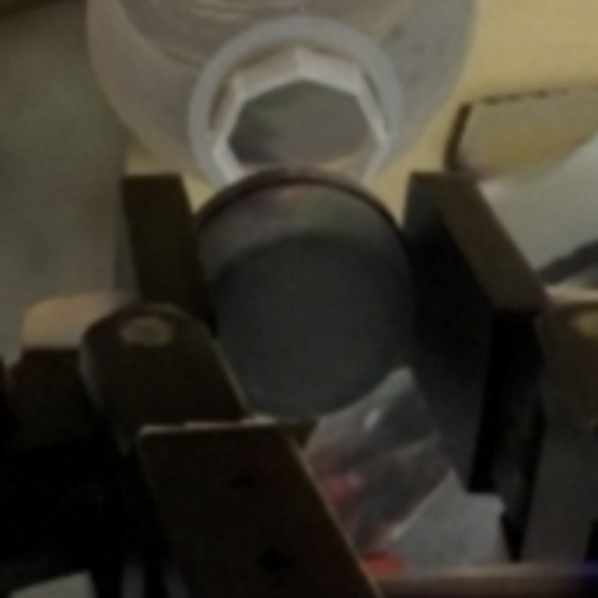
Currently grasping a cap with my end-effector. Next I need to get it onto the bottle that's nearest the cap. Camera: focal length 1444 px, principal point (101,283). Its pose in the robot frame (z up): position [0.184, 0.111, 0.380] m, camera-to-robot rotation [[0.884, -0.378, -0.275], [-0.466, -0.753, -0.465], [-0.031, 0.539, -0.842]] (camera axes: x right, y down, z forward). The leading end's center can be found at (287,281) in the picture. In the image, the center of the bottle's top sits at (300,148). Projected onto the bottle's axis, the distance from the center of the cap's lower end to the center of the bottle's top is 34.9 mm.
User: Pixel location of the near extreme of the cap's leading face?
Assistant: (267,169)
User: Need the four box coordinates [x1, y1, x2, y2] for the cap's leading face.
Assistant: [166, 167, 408, 387]
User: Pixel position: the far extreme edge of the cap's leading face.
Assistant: (306,385)
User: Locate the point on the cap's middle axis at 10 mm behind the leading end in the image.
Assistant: (301,322)
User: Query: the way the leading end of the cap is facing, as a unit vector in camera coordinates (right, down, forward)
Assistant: [-0.05, -0.46, 0.88]
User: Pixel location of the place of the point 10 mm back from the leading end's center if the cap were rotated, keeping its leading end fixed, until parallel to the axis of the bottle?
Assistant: (294,328)
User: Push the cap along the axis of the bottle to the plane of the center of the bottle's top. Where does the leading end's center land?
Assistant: (268,148)
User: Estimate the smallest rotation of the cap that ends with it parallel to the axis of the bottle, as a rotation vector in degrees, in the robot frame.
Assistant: [2, -6, 0]
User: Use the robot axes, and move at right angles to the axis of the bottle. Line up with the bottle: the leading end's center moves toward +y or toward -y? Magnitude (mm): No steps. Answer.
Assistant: 2.0 mm -y
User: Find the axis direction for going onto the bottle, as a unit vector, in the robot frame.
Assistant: [0.00, 0.00, -1.00]
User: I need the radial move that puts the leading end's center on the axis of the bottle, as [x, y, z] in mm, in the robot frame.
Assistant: [4.0, -2.0, 0.0]
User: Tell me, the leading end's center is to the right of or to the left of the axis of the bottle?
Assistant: left
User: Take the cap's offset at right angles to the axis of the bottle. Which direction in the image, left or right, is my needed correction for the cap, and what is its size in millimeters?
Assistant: Right, 4.4 mm
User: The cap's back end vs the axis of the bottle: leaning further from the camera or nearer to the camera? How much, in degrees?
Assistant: 4 deg nearer
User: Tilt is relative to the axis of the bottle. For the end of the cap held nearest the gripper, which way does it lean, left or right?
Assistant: right
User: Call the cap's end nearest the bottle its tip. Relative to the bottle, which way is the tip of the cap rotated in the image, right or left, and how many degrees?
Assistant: Left, 6 degrees
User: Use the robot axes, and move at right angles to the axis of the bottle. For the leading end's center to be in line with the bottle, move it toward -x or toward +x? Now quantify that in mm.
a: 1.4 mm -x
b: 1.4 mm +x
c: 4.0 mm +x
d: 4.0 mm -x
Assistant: c
